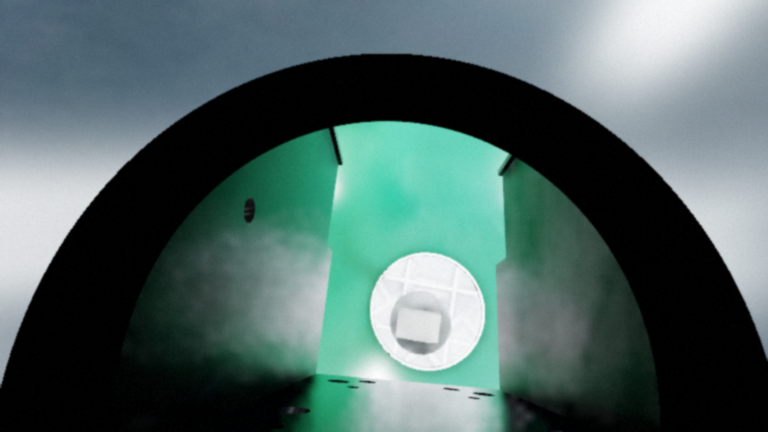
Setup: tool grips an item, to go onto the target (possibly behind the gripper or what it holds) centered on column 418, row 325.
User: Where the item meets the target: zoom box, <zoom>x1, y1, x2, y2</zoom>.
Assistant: <zoom>310, 152, 590, 432</zoom>
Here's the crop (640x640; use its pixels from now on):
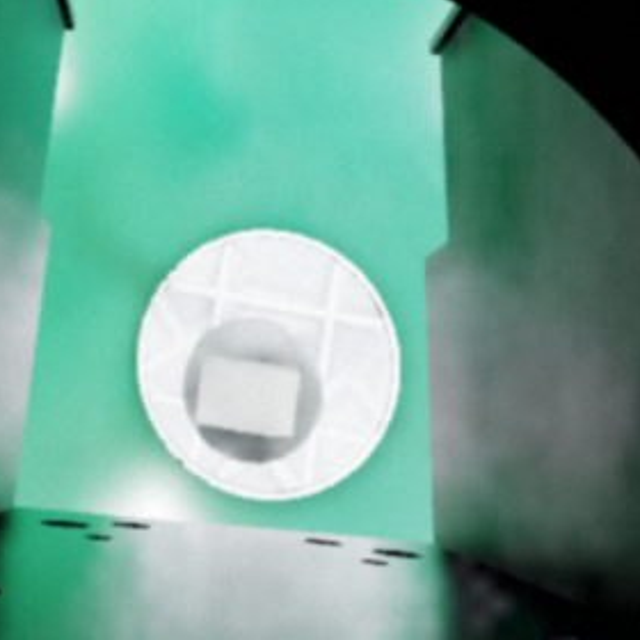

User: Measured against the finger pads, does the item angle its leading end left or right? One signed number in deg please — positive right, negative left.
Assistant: 0

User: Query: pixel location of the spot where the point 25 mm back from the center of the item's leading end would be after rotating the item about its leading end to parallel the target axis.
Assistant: (221, 400)

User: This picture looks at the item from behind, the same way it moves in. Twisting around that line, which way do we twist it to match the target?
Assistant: Clockwise.

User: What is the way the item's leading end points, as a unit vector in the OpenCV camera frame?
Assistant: [0.01, 0.35, 0.94]

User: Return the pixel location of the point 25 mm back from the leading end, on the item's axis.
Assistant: (242, 369)

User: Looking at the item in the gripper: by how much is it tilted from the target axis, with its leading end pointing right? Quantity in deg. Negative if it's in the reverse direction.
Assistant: -6

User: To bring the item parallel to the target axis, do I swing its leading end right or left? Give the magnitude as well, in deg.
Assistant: 6° right

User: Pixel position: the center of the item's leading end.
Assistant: (228, 383)

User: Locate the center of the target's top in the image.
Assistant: (247, 397)

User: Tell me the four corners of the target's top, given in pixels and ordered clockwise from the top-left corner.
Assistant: (202, 353), (302, 371), (293, 443), (191, 423)

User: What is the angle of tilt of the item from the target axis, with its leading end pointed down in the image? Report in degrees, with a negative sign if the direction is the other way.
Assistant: 8

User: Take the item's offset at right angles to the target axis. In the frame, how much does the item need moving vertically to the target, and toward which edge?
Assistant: 5.1 mm, toward the bottom edge

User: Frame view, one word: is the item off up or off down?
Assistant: up

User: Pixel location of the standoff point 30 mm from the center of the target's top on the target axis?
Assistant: (244, 417)

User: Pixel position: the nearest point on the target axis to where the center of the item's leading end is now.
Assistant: (243, 419)

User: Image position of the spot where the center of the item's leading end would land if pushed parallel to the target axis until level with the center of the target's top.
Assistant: (235, 369)

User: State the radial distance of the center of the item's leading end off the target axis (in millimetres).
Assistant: 5.6
